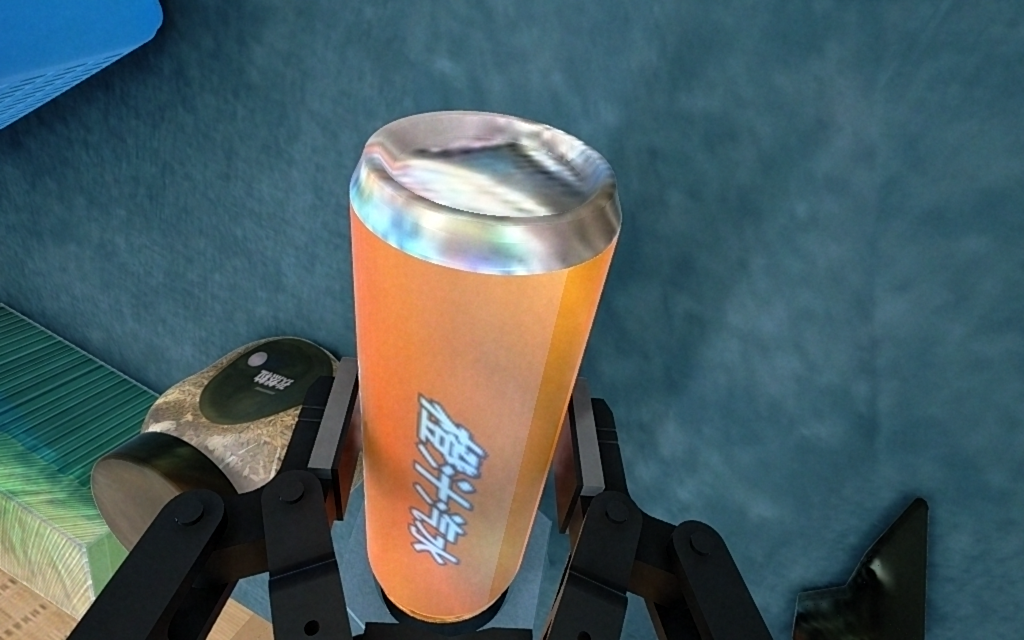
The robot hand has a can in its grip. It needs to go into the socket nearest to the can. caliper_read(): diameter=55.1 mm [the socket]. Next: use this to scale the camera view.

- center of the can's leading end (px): [445, 550]
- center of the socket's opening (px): [447, 554]
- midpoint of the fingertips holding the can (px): [463, 396]
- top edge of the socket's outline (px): [451, 481]
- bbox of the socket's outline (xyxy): [372, 481, 520, 638]
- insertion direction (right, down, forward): [-0.11, 0.52, 0.85]
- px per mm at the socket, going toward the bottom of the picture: 2.9
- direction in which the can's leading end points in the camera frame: [-0.14, 0.76, 0.64]
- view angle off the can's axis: 28°
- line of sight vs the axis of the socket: 9°

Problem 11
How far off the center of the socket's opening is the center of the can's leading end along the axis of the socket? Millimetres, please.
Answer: Can't tell exactly from nearly end-on: probably 1 to 25 mm. A look from the side would help.
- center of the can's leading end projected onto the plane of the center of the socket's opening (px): [445, 555]
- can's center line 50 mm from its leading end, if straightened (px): [447, 518]

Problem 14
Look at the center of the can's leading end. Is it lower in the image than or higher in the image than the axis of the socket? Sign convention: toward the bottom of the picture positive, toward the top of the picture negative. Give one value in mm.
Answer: 0.2

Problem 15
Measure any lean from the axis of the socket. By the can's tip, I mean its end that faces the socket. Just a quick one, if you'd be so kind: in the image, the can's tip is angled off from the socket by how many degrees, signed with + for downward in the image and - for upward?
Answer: +18°

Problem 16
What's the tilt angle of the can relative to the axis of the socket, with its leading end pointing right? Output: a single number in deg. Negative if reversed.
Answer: -2
